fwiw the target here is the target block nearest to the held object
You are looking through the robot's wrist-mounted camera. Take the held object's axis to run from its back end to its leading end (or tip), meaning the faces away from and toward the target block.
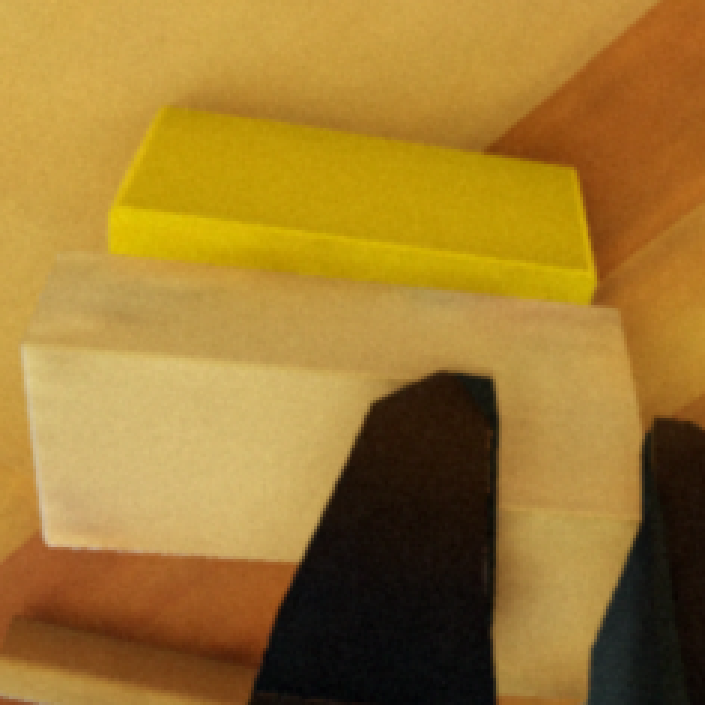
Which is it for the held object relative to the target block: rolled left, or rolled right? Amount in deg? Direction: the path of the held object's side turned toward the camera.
left, 1.3°

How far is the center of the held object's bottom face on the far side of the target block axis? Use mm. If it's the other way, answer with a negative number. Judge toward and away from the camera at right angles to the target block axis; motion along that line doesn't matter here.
-8

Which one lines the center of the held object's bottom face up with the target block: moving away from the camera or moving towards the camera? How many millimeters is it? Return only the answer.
away, 8 mm

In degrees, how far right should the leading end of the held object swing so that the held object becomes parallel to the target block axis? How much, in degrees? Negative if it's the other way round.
1.1

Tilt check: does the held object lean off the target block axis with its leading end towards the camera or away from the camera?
towards
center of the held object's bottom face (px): (339, 377)
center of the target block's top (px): (347, 338)
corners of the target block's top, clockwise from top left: (104, 206), (602, 276), (552, 448), (104, 396)
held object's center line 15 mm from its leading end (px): (329, 481)
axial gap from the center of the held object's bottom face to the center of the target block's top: 18 mm
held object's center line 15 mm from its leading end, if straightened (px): (327, 472)
